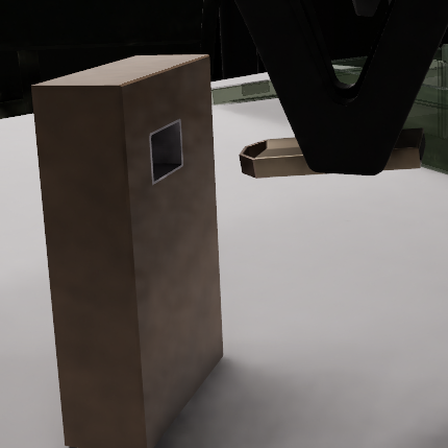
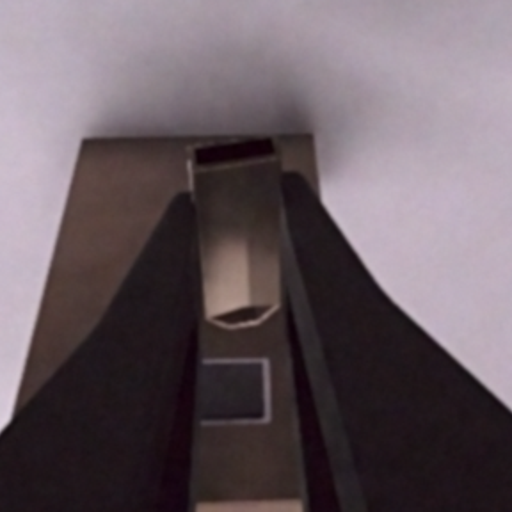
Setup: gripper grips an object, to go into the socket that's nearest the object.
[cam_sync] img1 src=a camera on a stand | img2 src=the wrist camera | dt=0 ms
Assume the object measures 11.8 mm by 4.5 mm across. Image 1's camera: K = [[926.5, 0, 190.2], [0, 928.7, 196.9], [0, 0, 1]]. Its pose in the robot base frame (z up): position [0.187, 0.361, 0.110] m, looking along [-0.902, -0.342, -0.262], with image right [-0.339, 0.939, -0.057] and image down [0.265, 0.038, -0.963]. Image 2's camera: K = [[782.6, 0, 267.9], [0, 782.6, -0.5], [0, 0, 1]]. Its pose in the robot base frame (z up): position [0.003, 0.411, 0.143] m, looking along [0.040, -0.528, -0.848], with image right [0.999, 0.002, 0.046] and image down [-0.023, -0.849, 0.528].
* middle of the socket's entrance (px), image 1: (167, 150)
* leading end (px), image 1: (243, 159)
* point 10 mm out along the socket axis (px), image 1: (208, 151)
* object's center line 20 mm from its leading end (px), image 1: (335, 153)
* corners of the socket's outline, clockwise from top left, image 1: (150, 135), (179, 121), (181, 164), (153, 182)
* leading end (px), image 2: (242, 314)
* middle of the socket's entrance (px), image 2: (212, 390)
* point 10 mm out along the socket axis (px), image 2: (209, 354)
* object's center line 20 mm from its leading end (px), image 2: (238, 235)
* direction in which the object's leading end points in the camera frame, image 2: [0.01, 0.80, 0.60]
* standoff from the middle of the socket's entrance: 20 mm
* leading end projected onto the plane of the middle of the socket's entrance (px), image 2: (243, 387)
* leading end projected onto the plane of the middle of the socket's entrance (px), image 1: (158, 157)
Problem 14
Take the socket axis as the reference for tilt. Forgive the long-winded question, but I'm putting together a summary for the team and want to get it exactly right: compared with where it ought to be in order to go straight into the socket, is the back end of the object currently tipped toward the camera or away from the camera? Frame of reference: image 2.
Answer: Toward
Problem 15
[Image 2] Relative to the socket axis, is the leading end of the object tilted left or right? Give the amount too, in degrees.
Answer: 1 deg right
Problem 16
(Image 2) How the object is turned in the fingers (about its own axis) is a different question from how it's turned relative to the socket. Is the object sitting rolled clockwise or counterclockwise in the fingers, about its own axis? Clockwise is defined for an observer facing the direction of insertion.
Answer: counterclockwise
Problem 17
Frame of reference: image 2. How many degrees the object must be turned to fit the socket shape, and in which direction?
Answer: 9° clockwise
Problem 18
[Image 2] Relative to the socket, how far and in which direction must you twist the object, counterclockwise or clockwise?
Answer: Twist it 9° clockwise.
